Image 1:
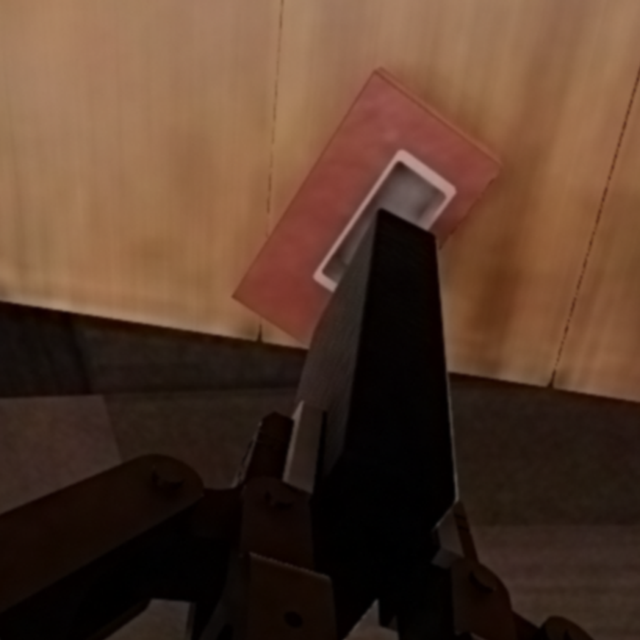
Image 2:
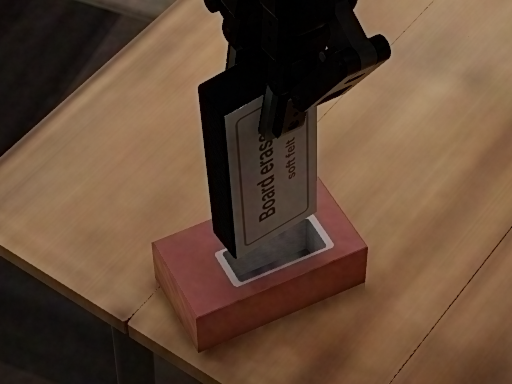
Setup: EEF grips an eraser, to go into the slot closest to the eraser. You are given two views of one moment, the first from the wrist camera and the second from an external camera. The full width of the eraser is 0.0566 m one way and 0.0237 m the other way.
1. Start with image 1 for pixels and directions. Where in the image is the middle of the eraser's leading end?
(372, 284)
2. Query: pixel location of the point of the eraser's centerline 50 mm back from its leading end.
(364, 353)
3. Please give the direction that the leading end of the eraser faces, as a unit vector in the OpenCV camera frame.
[0.07, -0.52, 0.85]
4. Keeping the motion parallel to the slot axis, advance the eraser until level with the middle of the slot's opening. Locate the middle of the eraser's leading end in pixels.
(379, 256)
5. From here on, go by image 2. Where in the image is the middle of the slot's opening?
(274, 249)
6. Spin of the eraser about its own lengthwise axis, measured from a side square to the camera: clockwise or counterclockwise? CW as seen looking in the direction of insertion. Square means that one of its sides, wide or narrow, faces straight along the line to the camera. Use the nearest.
Counterclockwise
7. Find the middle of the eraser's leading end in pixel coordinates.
(265, 222)
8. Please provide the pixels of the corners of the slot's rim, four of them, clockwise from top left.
(221, 252), (307, 217), (327, 246), (240, 282)
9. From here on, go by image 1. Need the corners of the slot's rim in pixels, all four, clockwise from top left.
(398, 159), (448, 195), (367, 304), (320, 272)
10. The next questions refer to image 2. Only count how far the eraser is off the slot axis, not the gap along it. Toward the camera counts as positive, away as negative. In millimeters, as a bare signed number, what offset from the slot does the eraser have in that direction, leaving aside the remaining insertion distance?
7.7
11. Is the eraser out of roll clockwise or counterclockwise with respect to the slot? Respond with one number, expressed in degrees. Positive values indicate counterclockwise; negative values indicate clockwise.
7
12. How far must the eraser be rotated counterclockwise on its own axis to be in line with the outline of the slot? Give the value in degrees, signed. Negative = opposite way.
-7
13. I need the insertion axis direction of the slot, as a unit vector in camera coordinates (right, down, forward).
[0.01, 0.64, 0.77]
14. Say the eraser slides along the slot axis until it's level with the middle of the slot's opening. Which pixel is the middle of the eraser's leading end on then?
(265, 260)
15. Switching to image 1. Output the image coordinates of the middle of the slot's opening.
(382, 235)
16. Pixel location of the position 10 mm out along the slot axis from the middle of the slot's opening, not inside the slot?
(380, 241)
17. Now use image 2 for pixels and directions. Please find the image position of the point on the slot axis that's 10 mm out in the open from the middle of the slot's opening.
(274, 239)
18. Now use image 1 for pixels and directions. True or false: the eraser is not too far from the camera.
False
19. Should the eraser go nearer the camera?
Yes
